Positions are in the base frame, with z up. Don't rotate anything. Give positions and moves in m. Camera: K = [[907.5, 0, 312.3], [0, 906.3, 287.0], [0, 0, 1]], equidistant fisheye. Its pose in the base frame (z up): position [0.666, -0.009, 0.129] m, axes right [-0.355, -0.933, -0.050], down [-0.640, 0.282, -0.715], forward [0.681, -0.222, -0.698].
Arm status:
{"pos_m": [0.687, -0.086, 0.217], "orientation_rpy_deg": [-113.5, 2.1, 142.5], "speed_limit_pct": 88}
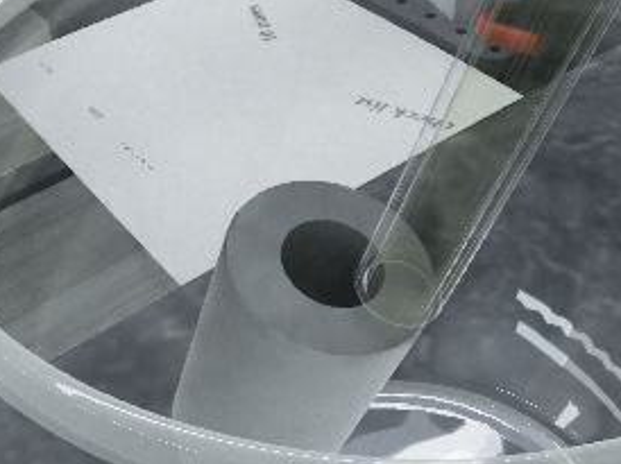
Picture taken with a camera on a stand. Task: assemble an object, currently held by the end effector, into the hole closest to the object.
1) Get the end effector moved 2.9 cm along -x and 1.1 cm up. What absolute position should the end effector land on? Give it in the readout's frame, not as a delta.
[0.658, -0.086, 0.228]

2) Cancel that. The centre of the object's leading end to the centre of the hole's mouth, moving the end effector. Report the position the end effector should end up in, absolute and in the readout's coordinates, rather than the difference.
[0.692, -0.081, 0.219]
